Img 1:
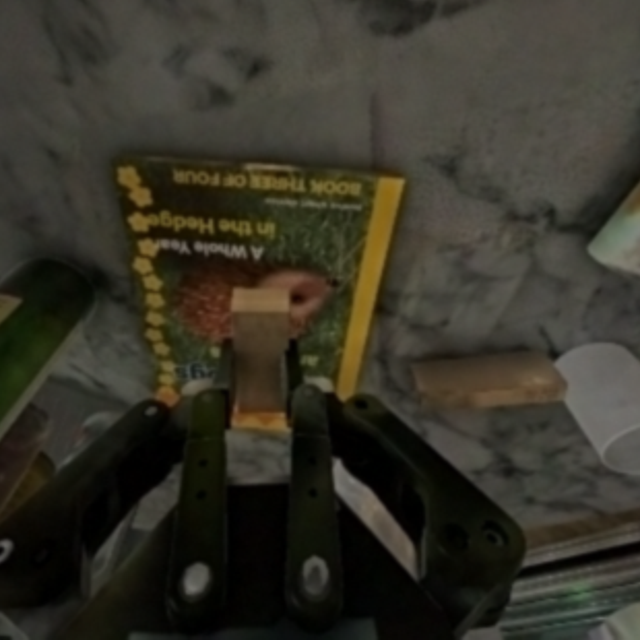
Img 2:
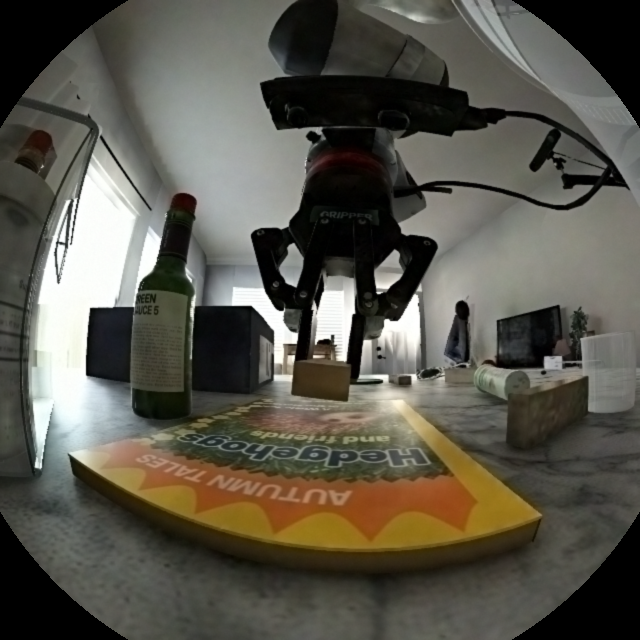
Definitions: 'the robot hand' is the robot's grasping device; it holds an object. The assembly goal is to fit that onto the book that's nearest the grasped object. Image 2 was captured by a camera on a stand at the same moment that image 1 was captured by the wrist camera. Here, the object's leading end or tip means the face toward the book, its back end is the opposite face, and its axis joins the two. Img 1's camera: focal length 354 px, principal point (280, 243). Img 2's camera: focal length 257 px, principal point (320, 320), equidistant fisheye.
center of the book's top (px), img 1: (254, 329)
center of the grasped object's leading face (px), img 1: (261, 343)
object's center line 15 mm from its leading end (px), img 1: (261, 367)
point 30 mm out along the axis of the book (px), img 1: (246, 372)
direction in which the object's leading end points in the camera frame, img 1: [-0.04, -0.54, 0.84]
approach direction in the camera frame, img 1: [0.06, -0.51, 0.86]
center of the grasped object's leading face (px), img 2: (327, 388)
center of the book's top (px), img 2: (313, 426)
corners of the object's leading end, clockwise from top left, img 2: (290, 395), (314, 379), (349, 383), (347, 402)
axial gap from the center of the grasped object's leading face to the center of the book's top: 2.03 cm
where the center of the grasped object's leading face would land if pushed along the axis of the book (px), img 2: (327, 422)
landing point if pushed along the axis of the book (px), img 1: (265, 316)
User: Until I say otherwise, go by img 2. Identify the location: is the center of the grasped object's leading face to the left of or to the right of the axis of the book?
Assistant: right
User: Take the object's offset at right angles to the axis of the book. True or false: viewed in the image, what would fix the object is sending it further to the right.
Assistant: False
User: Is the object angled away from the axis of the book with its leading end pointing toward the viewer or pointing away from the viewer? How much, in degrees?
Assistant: away, 2 degrees
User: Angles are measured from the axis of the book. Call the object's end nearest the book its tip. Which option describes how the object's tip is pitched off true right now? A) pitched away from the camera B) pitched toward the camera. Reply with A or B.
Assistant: A
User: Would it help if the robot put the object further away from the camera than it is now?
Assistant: No
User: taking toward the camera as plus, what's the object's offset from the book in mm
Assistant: -10.2 mm
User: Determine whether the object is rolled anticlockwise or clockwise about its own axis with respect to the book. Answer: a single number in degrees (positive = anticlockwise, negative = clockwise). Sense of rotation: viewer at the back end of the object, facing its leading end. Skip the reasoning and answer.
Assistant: +2
